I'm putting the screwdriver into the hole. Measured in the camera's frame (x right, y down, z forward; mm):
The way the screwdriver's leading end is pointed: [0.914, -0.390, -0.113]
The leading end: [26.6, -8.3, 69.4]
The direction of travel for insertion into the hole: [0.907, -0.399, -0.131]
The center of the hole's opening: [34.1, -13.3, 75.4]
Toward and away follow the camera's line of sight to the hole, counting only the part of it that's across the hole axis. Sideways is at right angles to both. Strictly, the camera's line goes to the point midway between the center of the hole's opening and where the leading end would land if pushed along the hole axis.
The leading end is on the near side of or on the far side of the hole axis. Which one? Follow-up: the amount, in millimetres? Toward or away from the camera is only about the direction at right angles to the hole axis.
7.1 mm to the near side
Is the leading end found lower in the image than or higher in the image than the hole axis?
Lower
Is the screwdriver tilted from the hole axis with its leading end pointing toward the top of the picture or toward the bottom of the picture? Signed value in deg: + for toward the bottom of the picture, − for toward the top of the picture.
1
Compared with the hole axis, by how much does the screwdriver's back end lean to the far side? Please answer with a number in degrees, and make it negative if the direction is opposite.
-1
